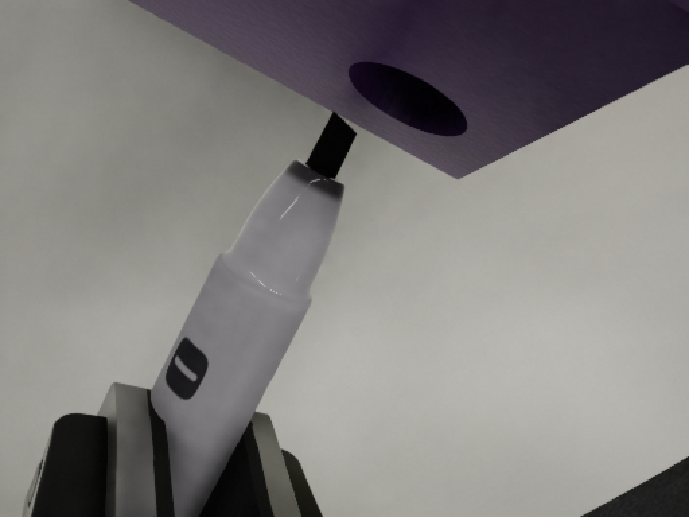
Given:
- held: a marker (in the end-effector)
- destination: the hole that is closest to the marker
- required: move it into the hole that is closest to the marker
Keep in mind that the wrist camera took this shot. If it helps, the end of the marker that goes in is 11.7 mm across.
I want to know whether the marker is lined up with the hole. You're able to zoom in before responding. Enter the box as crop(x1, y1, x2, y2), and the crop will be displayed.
crop(160, 0, 530, 370)
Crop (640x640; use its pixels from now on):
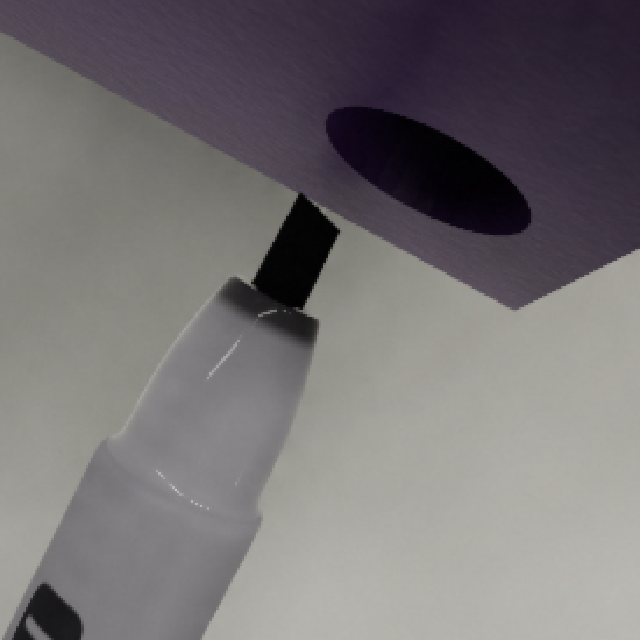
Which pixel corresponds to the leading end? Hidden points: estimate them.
(323, 204)
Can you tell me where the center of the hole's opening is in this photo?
(426, 175)
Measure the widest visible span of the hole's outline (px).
228 px
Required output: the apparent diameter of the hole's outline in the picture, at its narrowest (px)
82 px
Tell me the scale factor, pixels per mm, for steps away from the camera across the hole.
4.9
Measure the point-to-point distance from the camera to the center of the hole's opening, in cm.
7.3 cm
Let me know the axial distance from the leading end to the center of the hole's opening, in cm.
0.21 cm
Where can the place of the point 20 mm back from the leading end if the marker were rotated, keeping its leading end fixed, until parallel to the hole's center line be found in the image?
(213, 415)
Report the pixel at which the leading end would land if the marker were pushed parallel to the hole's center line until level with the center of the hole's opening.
(334, 183)
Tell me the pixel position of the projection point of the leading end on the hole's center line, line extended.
(413, 200)
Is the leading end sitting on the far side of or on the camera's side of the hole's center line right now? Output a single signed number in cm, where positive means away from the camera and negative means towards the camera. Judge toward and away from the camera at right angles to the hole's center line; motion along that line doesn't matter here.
1.20
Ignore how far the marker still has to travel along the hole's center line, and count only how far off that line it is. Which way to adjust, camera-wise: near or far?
Near.
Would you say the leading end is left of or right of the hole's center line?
left
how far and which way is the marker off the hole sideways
6.0 mm left
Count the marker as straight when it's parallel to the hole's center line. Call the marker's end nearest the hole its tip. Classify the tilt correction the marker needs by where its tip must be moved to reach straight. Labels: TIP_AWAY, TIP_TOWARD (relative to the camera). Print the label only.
TIP_AWAY
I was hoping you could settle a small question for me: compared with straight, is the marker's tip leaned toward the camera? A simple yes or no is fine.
Yes
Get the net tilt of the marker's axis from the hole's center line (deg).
15°
